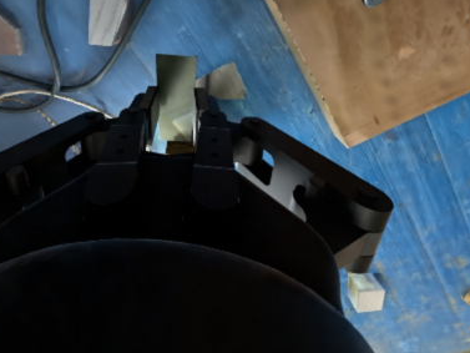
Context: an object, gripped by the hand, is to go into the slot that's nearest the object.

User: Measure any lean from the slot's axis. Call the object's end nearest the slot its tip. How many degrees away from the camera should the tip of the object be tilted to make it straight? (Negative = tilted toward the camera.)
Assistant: -11.9°
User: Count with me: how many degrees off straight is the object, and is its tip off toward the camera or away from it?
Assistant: 11.9 degrees, away from the camera.
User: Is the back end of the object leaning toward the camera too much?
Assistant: Yes
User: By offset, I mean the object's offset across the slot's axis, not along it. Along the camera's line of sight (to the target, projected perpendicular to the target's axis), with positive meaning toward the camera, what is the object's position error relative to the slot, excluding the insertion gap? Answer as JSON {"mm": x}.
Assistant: {"mm": -2.5}
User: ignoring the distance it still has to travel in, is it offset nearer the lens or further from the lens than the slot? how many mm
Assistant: further from the lens, 2.5 mm
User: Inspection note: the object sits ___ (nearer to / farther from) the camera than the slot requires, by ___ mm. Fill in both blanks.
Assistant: Farther from, 2.5 mm
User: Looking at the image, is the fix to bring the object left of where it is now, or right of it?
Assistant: The fix is to bring it right.
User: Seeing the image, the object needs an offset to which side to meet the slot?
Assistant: The right
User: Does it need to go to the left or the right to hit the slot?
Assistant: right
